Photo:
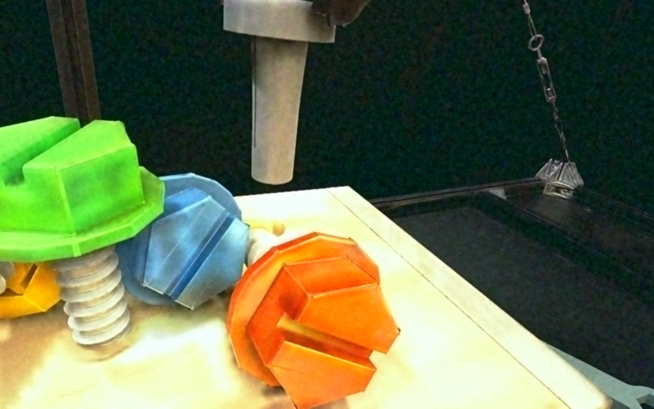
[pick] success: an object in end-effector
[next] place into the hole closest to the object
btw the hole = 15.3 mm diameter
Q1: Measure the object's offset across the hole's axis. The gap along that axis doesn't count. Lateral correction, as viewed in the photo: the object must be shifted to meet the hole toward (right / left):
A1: Left
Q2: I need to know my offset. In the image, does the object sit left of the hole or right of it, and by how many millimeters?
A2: Right of it, 1.8 mm
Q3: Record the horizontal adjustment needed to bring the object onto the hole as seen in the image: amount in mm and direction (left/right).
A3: 1.8 mm left
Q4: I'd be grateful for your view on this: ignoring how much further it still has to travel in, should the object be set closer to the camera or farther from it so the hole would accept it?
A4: closer
